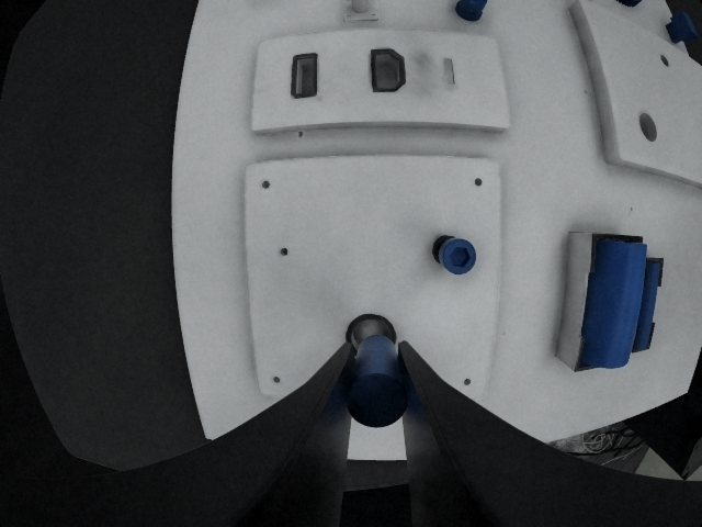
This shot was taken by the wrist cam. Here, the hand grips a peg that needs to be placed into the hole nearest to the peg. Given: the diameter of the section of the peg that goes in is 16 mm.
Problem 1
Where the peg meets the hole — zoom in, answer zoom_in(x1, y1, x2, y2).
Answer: zoom_in(300, 270, 500, 470)
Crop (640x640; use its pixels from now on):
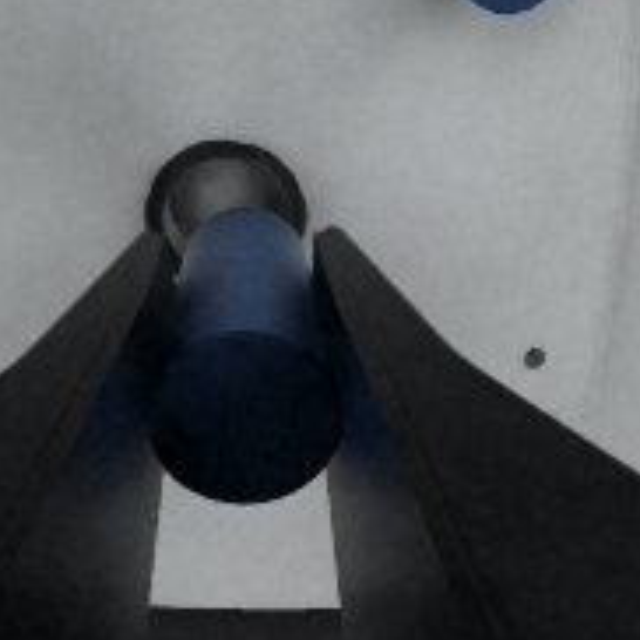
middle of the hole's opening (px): (226, 218)
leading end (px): (245, 265)
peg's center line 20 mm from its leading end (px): (243, 311)
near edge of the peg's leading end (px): (247, 205)
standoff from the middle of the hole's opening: 6.5 mm
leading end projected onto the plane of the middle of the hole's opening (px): (245, 246)
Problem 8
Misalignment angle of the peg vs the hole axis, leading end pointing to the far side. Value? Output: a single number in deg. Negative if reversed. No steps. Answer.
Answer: 9
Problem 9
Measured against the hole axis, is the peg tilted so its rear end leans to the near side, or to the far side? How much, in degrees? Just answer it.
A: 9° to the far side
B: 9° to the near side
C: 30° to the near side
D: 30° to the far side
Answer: B
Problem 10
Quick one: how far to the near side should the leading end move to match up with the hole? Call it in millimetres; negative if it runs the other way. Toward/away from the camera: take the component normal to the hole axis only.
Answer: 4.0
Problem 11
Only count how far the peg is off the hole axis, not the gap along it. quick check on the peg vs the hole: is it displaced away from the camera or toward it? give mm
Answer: away from the camera, 4.0 mm
